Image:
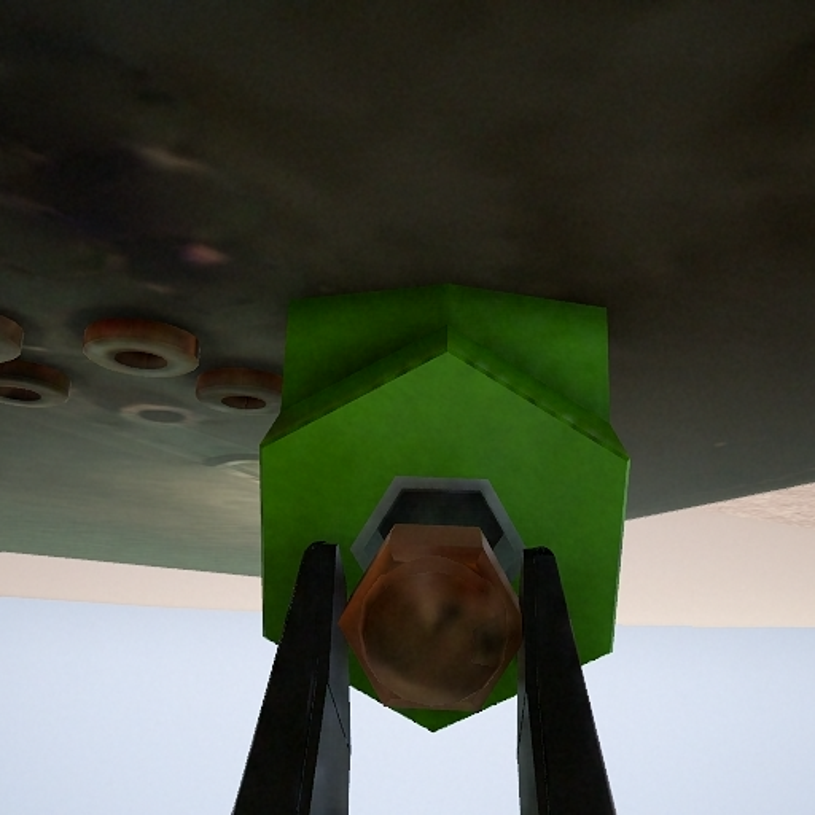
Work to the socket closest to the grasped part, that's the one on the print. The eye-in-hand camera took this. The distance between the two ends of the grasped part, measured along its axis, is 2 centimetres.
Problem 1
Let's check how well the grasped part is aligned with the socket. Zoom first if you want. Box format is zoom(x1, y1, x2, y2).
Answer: zoom(190, 365, 640, 815)
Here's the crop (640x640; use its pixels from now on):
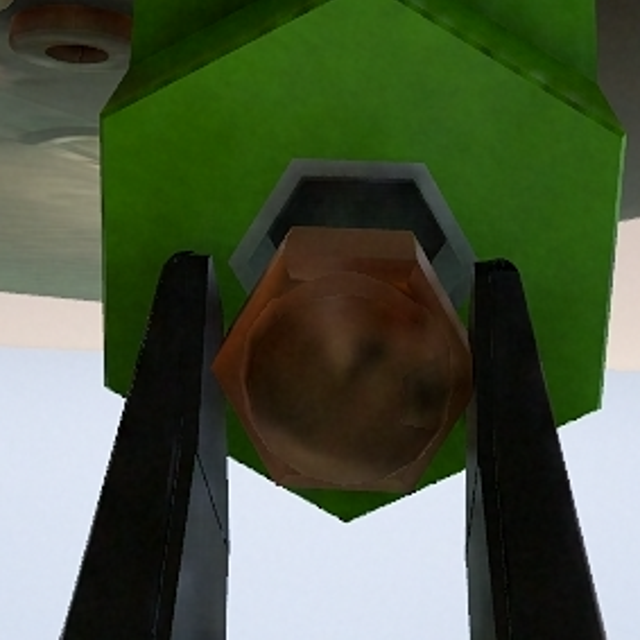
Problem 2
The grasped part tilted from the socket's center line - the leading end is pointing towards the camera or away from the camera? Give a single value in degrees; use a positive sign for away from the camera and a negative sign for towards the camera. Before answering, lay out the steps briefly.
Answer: If it were straight, the grasped part would be seen about 26° from end-on
It's seen about 13° from end-on
Its back end leans 26 - 13 = 13° towards the camera, so its leading end points away from the camera
Answer: 13
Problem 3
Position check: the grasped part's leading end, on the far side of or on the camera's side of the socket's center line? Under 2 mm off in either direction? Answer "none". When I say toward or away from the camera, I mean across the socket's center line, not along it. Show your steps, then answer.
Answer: Leading end at [349, 328], socket at [355, 267]
Gap along the axis ≈ 22.5 mm
Pushed straight in, it lands at [352, 224]
Its miss has a component of 42.7 px towards the camera
Scale that way ≈ 9.5 px/mm
Offset = 42.7 / 9.5 = 4.5 mm
Answer: camera's side
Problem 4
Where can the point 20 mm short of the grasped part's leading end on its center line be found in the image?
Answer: [345, 398]
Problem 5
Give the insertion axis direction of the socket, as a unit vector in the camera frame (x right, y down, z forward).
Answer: [0.04, -0.26, 0.96]
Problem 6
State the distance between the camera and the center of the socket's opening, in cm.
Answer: 13.5 cm
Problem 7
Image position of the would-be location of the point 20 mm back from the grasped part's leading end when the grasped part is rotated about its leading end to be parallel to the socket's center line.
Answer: [345, 461]
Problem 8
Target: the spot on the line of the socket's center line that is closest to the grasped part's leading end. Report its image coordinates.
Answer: [353, 378]
